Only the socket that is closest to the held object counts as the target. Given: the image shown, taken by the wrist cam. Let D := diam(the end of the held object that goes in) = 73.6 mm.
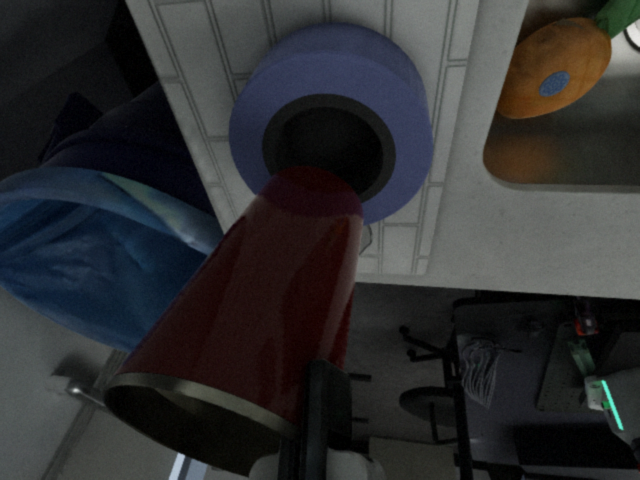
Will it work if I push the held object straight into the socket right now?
No. Tilt the held object's tail end 7° right and 4° away from the camera, pivoting on its leading end. Move the held object 3.1 mm right and 20.5 mm toward the camera. Then push it straight in.
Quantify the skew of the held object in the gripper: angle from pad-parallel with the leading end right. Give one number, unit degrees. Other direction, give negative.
7
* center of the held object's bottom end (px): [311, 211]
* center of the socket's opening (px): [327, 159]
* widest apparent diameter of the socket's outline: 110 px
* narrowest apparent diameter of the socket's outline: 92 px
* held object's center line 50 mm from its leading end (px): [289, 265]
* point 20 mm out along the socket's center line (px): [323, 177]
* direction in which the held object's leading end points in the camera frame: [0.24, -0.66, 0.71]
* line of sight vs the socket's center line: 35°
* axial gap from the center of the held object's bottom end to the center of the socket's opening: 31.2 mm
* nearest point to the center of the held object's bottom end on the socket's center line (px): [321, 188]
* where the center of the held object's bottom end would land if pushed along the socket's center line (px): [318, 181]
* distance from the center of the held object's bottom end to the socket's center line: 20.8 mm
